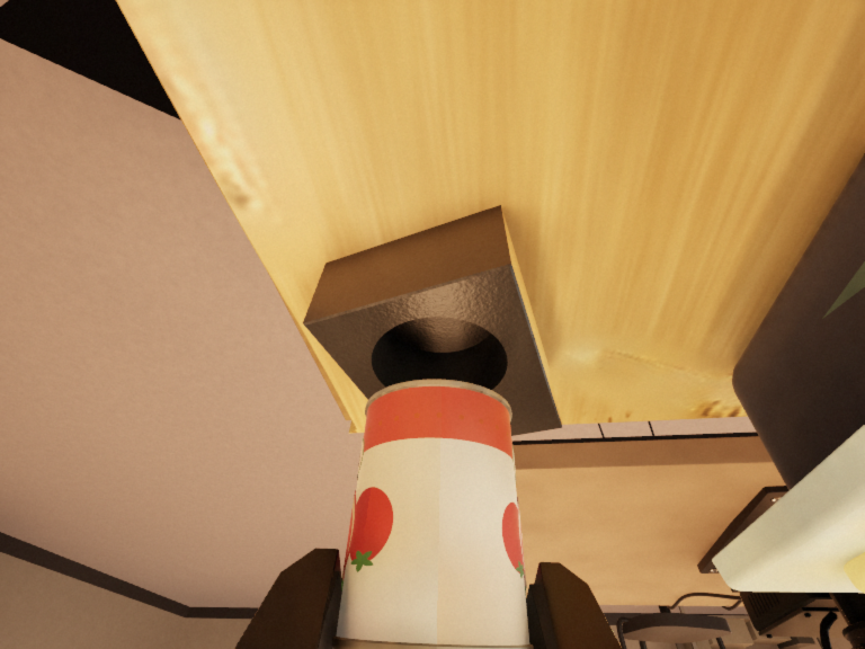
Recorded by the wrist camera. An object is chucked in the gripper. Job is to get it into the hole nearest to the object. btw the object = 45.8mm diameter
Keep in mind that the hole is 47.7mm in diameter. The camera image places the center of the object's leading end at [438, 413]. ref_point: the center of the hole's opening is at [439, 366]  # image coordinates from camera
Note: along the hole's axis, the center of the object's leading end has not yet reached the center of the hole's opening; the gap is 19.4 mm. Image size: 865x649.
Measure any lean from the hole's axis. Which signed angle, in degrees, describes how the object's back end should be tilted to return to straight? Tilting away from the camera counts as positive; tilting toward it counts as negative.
-9.1°
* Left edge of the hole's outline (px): [371, 364]
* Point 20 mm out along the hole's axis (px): [437, 415]
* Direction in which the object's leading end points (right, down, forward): [0.03, -0.80, 0.59]
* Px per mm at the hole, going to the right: 2.8
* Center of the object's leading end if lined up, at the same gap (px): [437, 413]
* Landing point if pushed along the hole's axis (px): [439, 365]
